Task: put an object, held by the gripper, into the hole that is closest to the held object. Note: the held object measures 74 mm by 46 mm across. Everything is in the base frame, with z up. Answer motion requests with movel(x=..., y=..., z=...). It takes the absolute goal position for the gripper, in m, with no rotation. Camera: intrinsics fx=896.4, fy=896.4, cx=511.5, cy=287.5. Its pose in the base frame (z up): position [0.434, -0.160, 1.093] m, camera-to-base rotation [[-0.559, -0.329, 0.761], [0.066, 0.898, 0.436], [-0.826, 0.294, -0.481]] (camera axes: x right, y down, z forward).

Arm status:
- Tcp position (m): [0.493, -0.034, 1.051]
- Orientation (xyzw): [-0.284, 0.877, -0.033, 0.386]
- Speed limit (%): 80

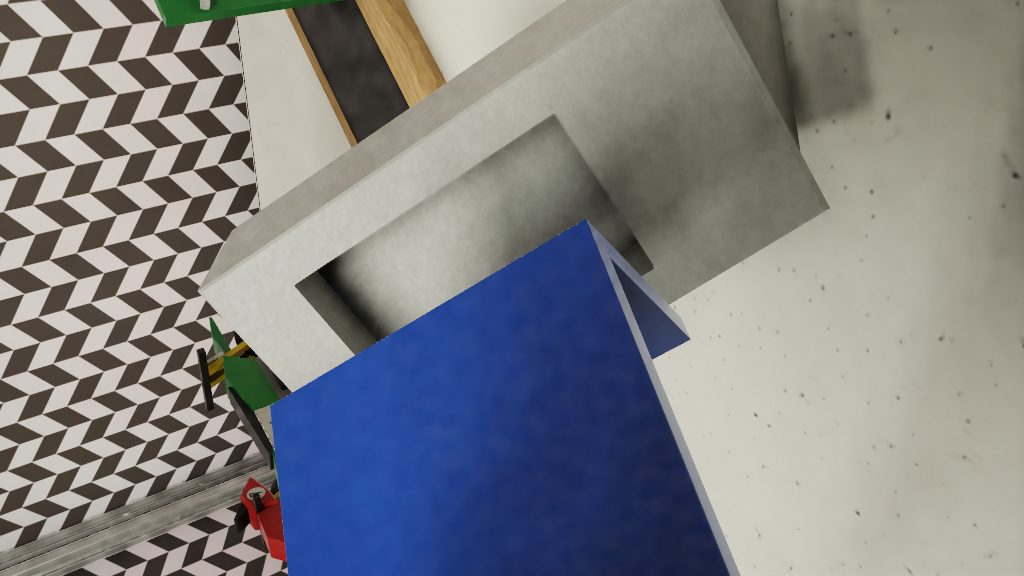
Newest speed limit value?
80%

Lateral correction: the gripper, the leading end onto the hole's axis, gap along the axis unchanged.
movel(x=0.493, y=-0.034, z=1.051)
